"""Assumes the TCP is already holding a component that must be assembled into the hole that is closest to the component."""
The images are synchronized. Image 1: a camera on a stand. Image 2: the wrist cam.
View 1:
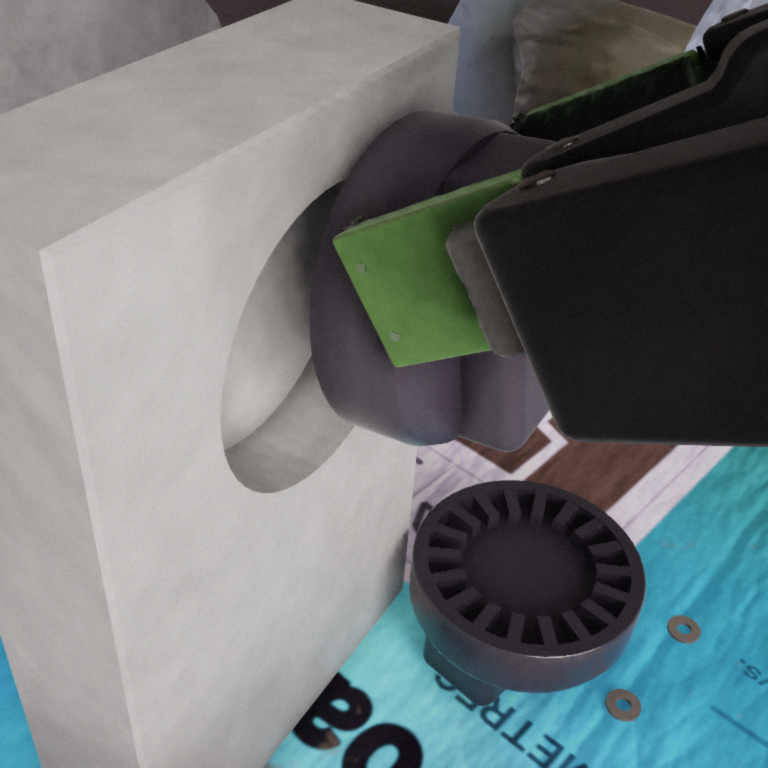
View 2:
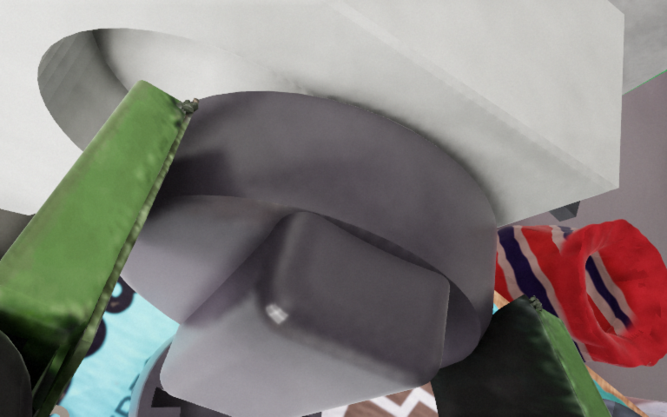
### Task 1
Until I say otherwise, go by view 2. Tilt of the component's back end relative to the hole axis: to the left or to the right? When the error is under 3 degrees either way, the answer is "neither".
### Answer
neither

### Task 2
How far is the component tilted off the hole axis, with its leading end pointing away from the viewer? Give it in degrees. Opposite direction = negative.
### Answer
8

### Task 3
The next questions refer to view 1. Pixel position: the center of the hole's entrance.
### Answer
[328, 339]

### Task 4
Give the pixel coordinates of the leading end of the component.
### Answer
[404, 273]

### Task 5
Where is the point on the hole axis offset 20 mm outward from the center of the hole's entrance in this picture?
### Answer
[419, 377]

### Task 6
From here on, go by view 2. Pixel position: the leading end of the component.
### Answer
[313, 222]

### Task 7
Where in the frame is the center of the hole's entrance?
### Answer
[217, 164]

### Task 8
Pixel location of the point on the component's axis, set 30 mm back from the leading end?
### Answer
[264, 392]

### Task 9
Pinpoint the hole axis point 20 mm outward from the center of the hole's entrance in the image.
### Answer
[174, 265]

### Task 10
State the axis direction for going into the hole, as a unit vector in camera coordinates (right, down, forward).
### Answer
[0.26, -0.86, 0.43]

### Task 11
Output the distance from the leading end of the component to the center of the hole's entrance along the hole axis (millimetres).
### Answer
5 mm

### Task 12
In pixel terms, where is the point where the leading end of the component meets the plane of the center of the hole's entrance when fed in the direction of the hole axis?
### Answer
[321, 195]

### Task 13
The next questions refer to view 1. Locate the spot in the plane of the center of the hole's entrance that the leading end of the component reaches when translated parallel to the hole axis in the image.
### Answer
[381, 265]

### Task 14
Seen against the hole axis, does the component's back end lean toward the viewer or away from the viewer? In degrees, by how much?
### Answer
Toward, 6 degrees

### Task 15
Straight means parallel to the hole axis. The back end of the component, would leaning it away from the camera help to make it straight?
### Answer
Yes
